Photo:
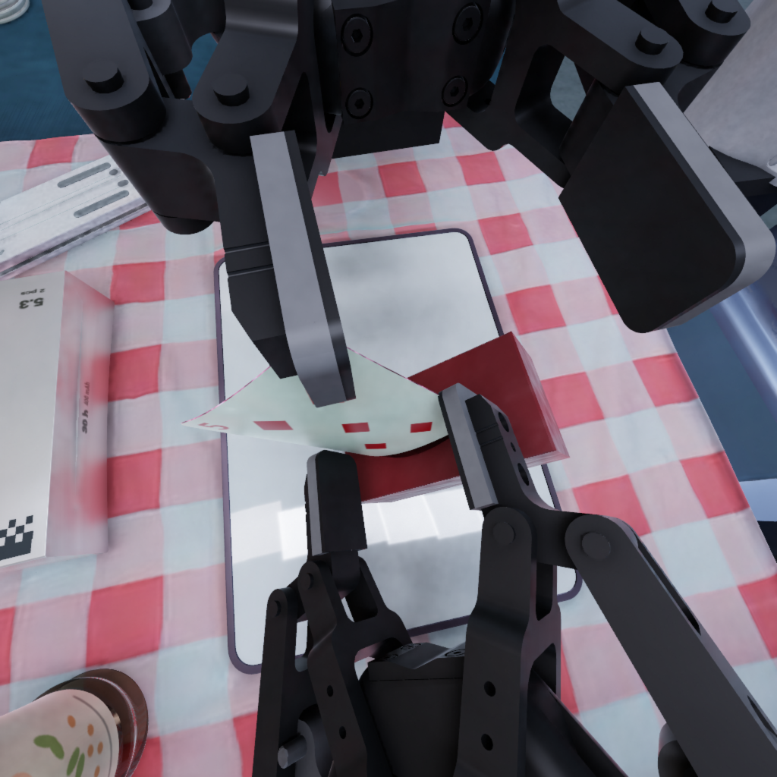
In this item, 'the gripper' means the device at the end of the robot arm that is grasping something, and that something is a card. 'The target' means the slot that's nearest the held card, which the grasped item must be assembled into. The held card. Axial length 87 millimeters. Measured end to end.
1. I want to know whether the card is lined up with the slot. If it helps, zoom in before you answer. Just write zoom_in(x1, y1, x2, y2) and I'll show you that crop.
zoom_in(160, 200, 540, 580)
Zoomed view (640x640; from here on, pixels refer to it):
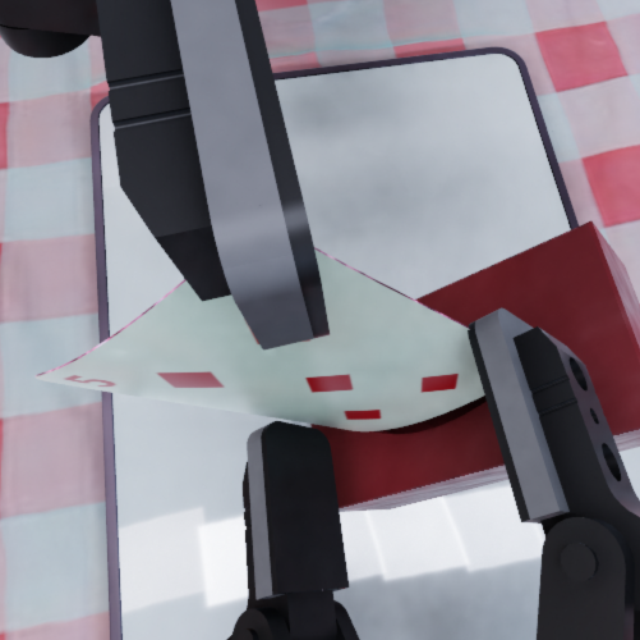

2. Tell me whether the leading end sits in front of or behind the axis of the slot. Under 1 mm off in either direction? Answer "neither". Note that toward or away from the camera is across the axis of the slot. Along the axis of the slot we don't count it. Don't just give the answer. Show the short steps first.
Leading end at (442,407), slot at (445,406)
Gap along the axis ≈ 6.8 mm
Pushed straight in, it lands at (454,410)
Its miss has a component of 10.3 px toward the viewer
Scale that way ≈ 3.35 px/mm
Offset = 10.3 / 3.35 = 3.1 mm
Answer: In front

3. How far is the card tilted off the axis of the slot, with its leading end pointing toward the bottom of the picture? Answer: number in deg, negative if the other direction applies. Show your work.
Leading end at (442,407)
50 mm back along its center line: (306,370)
If it were straight, that would be at (314,378)
The difference has a component of 6.0 px toward the top of the picture
At about 5.39 px/mm, that's 6.0 / 5.39 = 1.1 mm
Its rear end leans asin(1.1 / 50) = 1° that way, so its leading end points toward the bottom of the picture
Answer: 1

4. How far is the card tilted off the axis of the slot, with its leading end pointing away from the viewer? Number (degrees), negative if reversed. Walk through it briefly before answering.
If it were straight, the card would be seen about 29° from end-on
It's seen about 32° from end-on
Its rear end leans 32 - 29 = 3° away from the viewer, so its leading end points toward the viewer
Answer: -3
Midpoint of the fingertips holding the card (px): (387,397)
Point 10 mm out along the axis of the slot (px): (426,402)
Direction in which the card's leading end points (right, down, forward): [0.59, 0.26, 0.76]
